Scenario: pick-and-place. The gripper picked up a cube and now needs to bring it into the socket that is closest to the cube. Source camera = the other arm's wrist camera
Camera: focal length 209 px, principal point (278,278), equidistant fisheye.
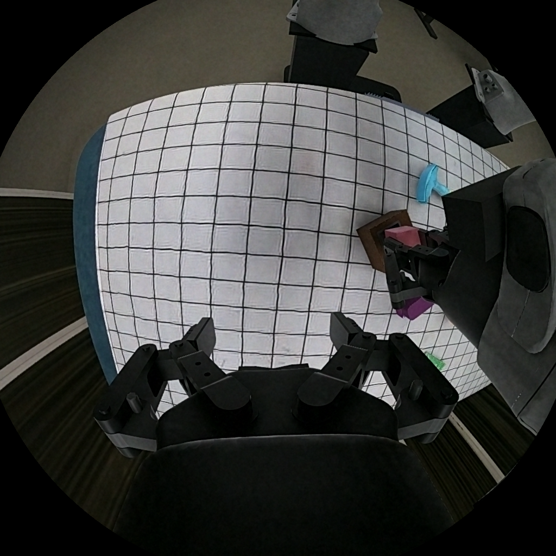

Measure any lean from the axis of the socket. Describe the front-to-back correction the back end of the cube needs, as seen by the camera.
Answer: Leaning away from the camera
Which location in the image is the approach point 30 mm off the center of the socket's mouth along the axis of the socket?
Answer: (406,241)
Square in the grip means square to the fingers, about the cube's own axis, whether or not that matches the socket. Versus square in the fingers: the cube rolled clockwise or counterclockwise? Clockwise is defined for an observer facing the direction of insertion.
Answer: clockwise
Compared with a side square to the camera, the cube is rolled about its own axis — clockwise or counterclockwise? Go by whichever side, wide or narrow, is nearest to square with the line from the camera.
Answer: counterclockwise
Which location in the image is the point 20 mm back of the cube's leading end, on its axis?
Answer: (404,242)
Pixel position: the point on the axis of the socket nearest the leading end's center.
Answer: (395,239)
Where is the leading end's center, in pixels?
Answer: (396,239)
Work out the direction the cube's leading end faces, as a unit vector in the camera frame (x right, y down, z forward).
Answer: [0.06, -0.31, 0.95]
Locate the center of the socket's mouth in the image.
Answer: (393,239)
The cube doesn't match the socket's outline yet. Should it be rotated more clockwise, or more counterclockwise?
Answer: It should be rotated more counterclockwise.
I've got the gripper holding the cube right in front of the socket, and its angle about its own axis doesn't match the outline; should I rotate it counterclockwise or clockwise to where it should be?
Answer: Rotate it 14° counterclockwise.
